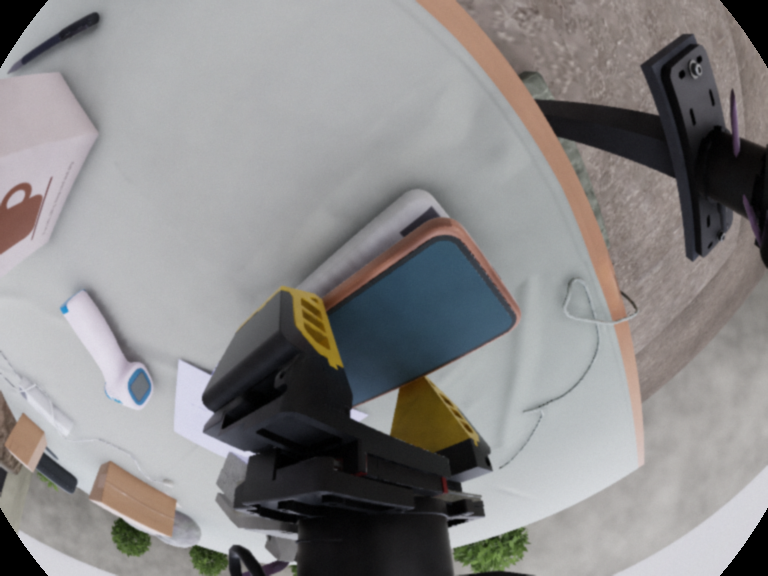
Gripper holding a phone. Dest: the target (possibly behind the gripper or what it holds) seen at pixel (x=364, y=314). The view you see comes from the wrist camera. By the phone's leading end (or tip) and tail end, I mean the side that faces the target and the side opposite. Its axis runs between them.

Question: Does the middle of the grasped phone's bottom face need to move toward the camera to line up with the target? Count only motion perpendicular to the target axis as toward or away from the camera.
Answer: yes
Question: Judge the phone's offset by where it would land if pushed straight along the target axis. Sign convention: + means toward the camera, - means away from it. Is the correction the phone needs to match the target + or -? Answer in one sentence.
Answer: The correction is +.
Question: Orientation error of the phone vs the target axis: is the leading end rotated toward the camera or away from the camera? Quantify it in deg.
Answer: toward, 6.1 degrees
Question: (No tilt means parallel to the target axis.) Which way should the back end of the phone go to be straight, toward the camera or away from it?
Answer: Toward the camera, by 6.1°.
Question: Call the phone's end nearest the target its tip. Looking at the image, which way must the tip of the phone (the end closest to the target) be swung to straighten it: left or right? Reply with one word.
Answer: left
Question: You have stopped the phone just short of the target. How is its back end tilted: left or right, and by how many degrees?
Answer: Left, 1.9°
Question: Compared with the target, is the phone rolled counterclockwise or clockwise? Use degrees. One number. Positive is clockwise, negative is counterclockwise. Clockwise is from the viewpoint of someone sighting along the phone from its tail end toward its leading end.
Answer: 0.4
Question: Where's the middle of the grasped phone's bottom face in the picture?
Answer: (366, 341)
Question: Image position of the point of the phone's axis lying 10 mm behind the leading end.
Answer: (365, 355)
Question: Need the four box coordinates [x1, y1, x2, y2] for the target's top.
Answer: [256, 198, 490, 388]
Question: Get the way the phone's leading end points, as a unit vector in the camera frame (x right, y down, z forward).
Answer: [-0.02, -0.63, 0.77]
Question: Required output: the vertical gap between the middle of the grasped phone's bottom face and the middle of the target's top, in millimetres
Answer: 15 mm
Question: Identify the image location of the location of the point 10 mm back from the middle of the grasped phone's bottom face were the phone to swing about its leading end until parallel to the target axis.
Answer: (366, 354)
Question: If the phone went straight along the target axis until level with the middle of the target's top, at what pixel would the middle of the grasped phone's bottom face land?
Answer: (365, 325)
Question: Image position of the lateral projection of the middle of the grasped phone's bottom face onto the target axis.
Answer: (365, 330)
